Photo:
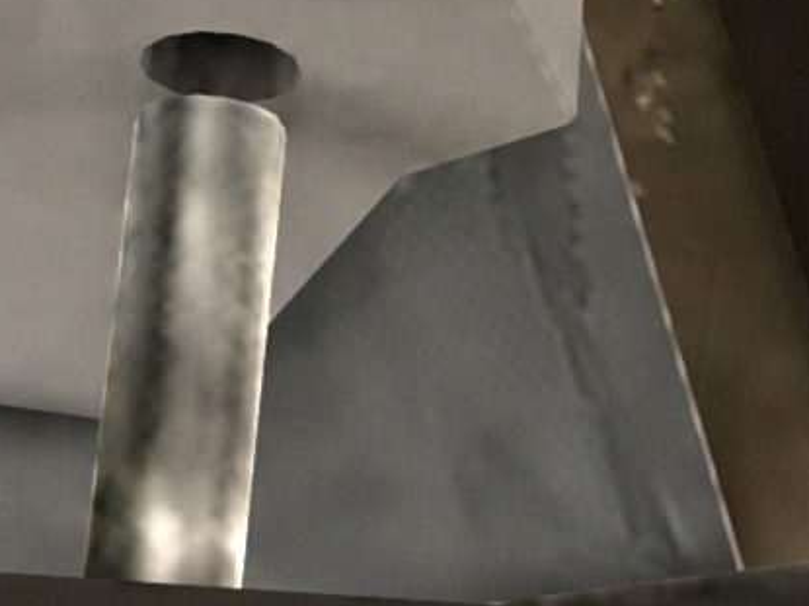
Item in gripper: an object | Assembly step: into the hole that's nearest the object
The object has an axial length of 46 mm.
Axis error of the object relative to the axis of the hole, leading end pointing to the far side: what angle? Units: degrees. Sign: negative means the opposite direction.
-3
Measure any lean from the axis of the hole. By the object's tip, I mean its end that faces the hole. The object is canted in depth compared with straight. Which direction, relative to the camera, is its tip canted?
Toward the camera
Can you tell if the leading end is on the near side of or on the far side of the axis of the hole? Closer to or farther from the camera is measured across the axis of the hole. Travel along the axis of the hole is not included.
Far side
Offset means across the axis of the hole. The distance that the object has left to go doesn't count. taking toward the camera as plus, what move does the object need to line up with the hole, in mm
+0.8 mm
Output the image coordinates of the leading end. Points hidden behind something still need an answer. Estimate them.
(211, 117)
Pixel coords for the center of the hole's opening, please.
(220, 68)
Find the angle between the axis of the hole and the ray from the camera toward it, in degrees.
66°
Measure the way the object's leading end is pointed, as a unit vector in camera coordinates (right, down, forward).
[0.11, -0.96, 0.25]
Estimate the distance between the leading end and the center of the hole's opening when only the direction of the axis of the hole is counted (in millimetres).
2.5 mm
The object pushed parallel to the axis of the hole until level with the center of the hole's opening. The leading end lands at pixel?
(216, 73)
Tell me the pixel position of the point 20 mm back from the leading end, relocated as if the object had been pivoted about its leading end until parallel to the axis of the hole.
(172, 485)
